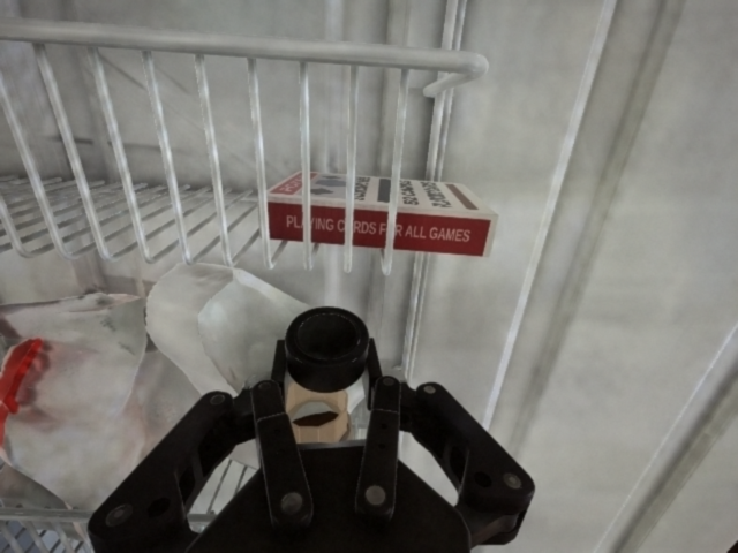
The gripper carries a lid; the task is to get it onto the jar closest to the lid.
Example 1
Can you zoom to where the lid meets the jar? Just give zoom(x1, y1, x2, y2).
zoom(200, 320, 390, 510)
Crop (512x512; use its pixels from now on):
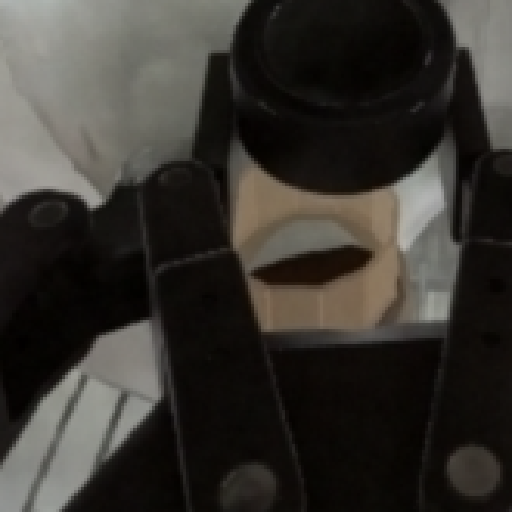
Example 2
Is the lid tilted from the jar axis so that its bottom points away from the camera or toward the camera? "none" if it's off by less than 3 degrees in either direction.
Away
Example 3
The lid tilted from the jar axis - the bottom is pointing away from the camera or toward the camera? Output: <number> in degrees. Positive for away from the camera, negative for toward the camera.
12
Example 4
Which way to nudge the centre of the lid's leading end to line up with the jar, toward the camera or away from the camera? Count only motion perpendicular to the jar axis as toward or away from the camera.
Toward
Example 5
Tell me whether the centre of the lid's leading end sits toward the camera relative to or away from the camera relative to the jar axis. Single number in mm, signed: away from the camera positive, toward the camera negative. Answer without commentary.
14
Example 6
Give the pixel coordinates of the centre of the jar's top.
(306, 215)
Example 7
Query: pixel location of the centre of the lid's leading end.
(343, 104)
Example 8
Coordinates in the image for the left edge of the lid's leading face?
(234, 107)
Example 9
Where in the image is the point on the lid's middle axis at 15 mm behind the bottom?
(344, 54)
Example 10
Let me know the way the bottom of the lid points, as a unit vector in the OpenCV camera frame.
[-0.09, 0.80, 0.59]
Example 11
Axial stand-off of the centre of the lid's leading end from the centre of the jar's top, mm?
16 mm
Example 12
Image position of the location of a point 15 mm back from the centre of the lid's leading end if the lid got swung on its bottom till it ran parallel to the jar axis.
(344, 43)
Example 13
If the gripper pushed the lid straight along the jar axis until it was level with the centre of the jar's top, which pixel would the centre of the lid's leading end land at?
(342, 163)
